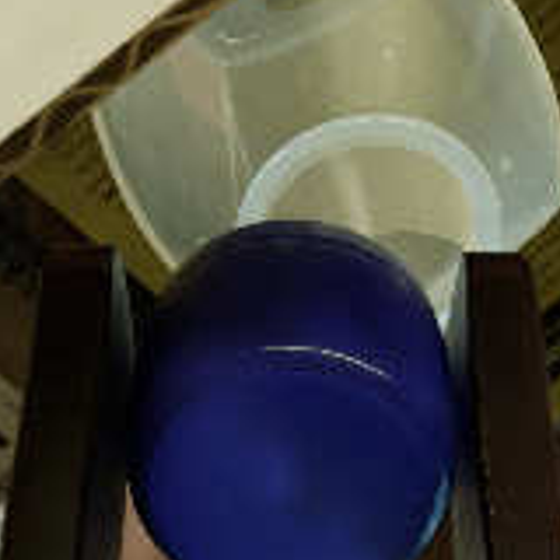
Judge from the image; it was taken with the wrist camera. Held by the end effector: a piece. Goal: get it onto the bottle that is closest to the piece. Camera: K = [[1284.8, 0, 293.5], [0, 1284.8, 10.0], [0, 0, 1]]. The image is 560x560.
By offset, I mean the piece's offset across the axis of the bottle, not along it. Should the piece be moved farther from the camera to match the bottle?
Yes
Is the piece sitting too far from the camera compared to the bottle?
No
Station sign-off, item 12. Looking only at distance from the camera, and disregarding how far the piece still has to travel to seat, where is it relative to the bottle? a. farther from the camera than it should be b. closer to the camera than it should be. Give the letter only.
b
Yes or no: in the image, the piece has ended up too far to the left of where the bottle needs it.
Yes
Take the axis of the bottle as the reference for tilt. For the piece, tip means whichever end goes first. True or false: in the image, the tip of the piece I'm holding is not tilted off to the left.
True
